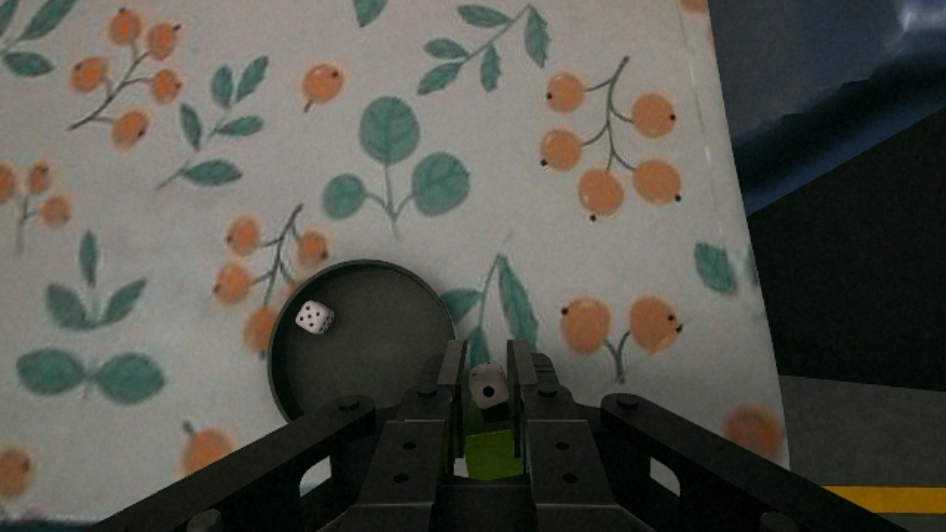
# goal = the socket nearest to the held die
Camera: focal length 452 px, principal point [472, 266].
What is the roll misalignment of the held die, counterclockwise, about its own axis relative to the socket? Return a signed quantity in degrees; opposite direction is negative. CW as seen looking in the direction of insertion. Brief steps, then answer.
Across its leading end, its midline runs from [480, 405] to [511, 393]
Matched to the socket, that would run from [480, 405] to [511, 392]
So it's rolled about 1° clockwise
So: -1
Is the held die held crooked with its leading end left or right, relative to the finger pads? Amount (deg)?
23° right
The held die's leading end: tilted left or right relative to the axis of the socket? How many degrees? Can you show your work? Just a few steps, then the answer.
Leading end at [495, 399]
10 mm back along its center line: [484, 374]
If it were straight, that would be at [491, 371]
The difference has a component of 7.5 px left
At about 2.92 px/mm, that's 7.5 / 2.92 = 2.6 mm
Its back end leans asin(2.6 / 10) = 15° that way, so its leading end points right
So: 15° right
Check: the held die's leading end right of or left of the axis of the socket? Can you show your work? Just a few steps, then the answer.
Leading end at [495, 399], socket at [501, 411]
Gap along the axis ≈ 3.8 mm
Pushed straight in, it lands at [497, 409]
Its miss has a component of 3.4 px left
Scale that way ≈ 2.9 px/mm
Offset = 3.4 / 2.9 = 1.2 mm
So: Left
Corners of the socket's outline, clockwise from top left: [481, 405], [520, 399], [523, 418], [481, 424]
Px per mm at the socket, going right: 2.9
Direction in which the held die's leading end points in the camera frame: [0.41, 0.90, 0.13]
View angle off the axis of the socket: 64°
